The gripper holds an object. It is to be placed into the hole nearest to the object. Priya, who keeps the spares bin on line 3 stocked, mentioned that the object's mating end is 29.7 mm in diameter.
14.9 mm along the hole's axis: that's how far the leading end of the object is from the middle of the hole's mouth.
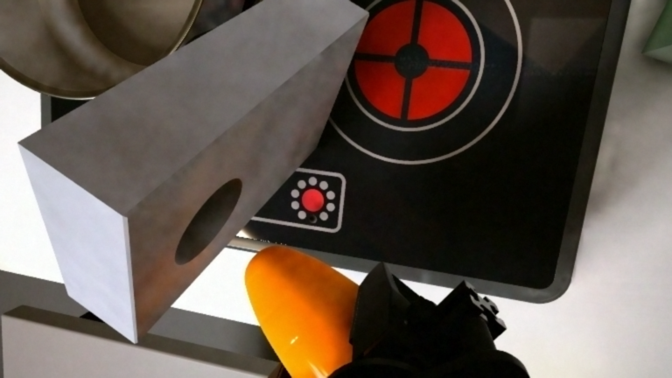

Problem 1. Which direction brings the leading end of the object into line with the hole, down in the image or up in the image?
up
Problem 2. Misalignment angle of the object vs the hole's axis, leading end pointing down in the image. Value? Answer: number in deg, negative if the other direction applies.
-11
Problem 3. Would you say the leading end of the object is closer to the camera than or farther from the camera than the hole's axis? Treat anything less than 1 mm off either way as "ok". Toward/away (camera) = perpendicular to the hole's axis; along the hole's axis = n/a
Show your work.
Leading end at (255, 255), hole at (210, 221)
Gap along the axis ≈ 14.9 mm
Pushed straight in, it lands at (218, 230)
Its miss has a component of 11.3 px farther from the camera
Scale that way ≈ 0.86 px/mm
Offset = 11.3 / 0.86 = 13.1 mm
=> farther
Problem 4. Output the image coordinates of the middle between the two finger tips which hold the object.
(350, 334)
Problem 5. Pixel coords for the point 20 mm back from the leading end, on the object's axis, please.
(298, 299)
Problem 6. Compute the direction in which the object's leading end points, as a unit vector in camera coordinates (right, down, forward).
[-0.71, -0.69, 0.13]
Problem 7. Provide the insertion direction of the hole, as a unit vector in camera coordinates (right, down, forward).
[-0.83, -0.54, 0.10]
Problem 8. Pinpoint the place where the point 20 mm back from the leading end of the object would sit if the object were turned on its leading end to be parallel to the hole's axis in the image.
(306, 290)
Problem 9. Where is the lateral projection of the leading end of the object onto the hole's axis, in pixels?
(250, 249)
